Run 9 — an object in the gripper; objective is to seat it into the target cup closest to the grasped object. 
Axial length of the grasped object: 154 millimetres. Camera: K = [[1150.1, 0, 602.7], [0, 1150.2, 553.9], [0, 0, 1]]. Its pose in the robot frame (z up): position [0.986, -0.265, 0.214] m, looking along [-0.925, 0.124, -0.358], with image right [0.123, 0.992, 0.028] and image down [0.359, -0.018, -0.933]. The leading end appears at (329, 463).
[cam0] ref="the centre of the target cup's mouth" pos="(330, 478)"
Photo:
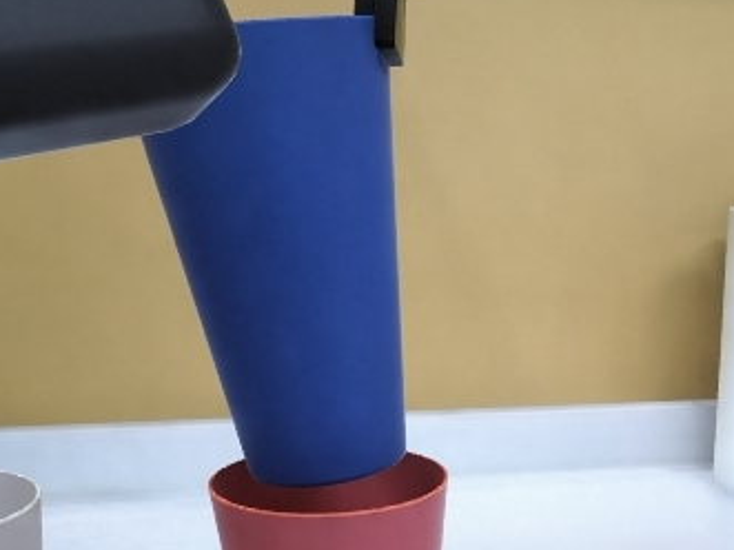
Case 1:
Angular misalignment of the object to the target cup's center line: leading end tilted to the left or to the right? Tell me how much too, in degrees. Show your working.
Leading end at (329, 463)
50 mm back along its center line: (306, 335)
If it were straight, that would be at (322, 334)
The difference has a component of 15.3 px to the left
At about 2.77 px/mm, that's 15.3 / 2.77 = 5.5 mm
Its upper end leans asin(5.5 / 50) = 6° that way, so its leading end points to the right
So: right, 6 deg
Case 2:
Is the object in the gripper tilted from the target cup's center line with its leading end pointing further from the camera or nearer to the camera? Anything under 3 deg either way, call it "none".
none
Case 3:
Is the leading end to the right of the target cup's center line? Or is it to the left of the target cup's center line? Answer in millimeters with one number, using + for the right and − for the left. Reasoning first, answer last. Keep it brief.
Leading end at (329, 463), target cup at (330, 478)
Gap along the axis ≈ 5.8 mm
Pushed straight in, it lands at (330, 477)
Its miss has a component of 0.1 px to the left
Scale that way ≈ 2.64 px/mm
Offset = 0.1 / 2.64 = 0.0 mm
So: 0.0
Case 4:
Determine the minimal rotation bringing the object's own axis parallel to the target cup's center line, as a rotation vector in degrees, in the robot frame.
[-6, -1, 0]
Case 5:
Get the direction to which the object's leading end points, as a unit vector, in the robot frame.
[-0.02, 0.11, -0.99]
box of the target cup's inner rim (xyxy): [211, 446, 445, 514]
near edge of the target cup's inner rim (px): (332, 515)
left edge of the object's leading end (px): (251, 474)
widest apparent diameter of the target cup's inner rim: 234 px
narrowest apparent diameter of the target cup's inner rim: 67 px
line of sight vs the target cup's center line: 73 deg
